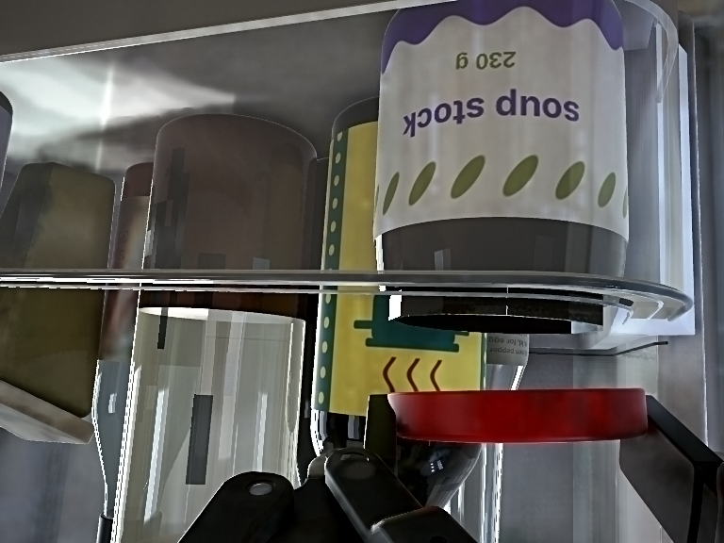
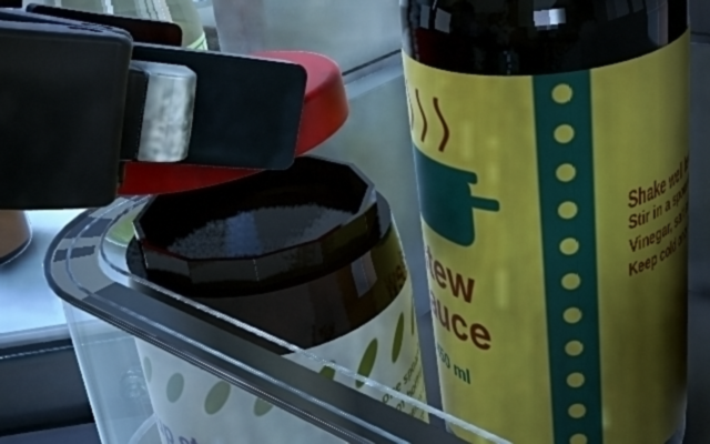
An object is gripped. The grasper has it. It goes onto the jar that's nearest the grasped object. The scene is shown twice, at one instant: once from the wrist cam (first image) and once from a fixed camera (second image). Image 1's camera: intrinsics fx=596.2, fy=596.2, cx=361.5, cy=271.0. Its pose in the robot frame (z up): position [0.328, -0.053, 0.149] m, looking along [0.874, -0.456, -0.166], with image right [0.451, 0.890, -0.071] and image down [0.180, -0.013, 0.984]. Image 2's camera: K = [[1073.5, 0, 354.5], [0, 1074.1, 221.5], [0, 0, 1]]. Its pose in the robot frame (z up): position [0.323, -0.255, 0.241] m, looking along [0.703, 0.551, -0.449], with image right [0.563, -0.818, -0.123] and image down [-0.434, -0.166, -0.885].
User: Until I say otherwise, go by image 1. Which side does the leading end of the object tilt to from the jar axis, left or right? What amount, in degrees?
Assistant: 5° left
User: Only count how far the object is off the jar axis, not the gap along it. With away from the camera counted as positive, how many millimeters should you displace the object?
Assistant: 4.6 mm
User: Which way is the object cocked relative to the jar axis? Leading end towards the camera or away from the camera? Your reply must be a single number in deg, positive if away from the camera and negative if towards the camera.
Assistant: 1
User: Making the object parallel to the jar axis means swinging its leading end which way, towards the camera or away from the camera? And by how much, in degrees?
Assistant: 1° towards
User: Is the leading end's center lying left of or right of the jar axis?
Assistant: Right
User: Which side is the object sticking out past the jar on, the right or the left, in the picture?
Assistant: right
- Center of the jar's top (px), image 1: (493, 326)
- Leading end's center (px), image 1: (509, 390)
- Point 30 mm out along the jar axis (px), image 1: (490, 438)
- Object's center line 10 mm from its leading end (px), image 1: (512, 429)
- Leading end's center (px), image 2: (213, 138)
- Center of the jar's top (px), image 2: (253, 201)
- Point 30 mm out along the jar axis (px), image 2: (231, 81)
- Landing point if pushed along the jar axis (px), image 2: (226, 204)
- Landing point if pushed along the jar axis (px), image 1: (511, 325)
